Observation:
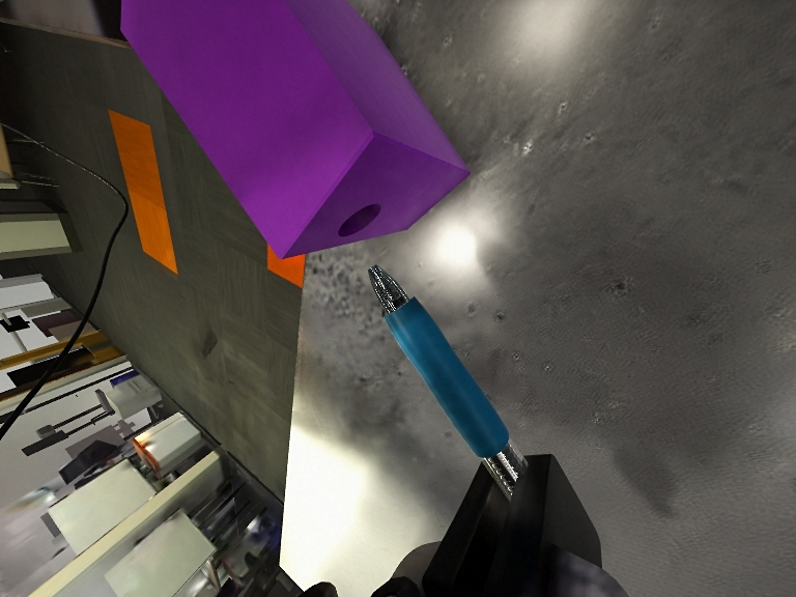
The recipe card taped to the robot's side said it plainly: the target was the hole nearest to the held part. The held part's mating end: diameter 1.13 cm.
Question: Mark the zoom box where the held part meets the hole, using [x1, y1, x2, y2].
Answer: [250, 180, 490, 420]
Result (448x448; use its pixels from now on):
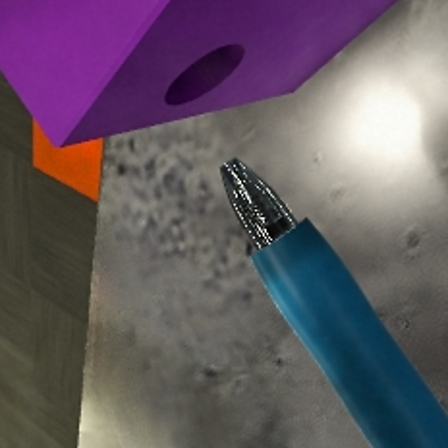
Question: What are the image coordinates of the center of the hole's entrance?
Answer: x=205, y=76
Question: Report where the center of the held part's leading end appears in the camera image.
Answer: x=227, y=163
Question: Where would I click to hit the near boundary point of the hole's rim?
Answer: x=196, y=60
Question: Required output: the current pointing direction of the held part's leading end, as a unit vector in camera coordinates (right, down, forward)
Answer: [-0.56, -0.83, -0.01]
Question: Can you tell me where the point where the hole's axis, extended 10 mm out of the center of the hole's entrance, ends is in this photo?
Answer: x=245, y=134
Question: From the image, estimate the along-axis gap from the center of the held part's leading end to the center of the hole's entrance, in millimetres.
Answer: 12.2 mm
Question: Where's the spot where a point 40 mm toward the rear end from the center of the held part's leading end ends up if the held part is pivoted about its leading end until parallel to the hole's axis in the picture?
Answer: x=390, y=401
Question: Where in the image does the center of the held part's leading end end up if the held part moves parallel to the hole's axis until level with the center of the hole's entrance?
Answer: x=177, y=89
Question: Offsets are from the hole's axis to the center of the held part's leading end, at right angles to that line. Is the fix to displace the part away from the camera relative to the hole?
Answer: Yes
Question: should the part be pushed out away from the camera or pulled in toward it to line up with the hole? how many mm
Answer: pushed out away from the camera, 2.1 mm
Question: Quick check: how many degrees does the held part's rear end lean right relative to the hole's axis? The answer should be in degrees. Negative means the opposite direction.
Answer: 0
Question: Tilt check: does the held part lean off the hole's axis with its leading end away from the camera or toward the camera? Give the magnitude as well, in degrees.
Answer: Away, 1°
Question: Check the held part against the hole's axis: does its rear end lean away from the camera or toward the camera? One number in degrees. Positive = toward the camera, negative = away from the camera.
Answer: +1
